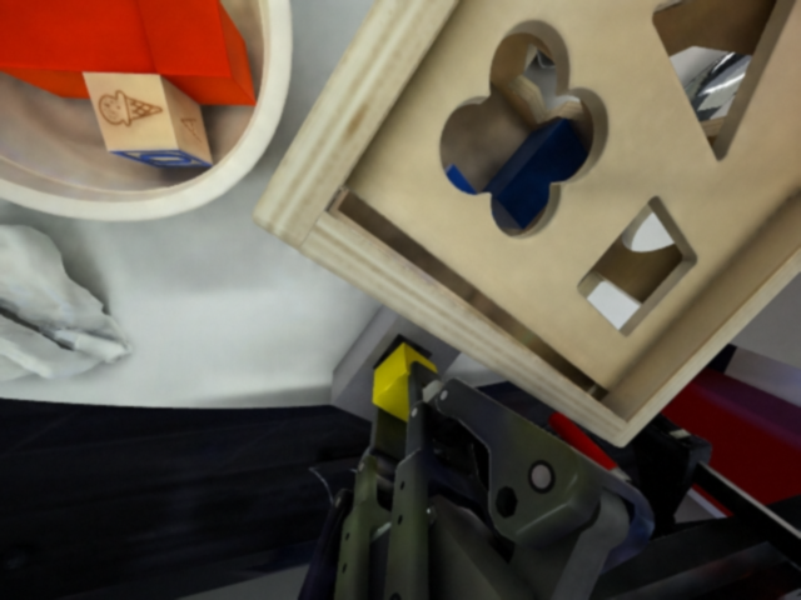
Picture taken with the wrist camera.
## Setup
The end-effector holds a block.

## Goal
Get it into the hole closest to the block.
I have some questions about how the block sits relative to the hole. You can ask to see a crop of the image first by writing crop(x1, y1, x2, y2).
crop(350, 290, 480, 420)
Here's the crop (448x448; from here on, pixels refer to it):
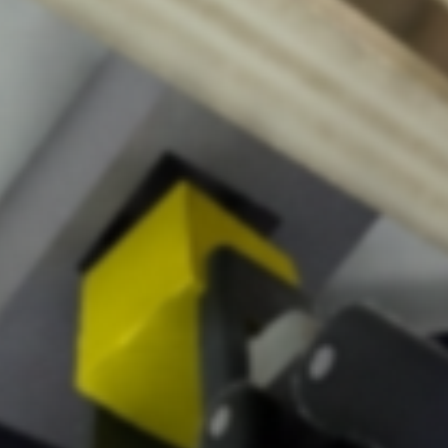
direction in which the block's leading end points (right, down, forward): [-0.04, -0.38, 0.92]

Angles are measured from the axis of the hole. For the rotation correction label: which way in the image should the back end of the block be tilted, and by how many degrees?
Right, 10°

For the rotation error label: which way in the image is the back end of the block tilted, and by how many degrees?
Left, 10°
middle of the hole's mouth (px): (181, 244)
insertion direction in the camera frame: [-0.20, -0.33, 0.92]
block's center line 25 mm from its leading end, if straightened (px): (220, 349)
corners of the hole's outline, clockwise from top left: (166, 149), (284, 219), (194, 331), (74, 269)

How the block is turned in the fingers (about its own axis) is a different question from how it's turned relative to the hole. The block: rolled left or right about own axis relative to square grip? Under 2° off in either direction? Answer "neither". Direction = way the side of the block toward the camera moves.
right

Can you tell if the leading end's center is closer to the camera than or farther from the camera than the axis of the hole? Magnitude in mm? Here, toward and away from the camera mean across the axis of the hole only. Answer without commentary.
farther, 2.1 mm

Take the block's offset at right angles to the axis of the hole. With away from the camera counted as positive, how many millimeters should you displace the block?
-2.1 mm
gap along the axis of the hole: 5.6 mm
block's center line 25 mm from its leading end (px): (196, 357)
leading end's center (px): (188, 268)
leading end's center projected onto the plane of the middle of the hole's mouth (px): (182, 252)
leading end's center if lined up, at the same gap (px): (187, 259)
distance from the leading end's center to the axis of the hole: 2.2 mm
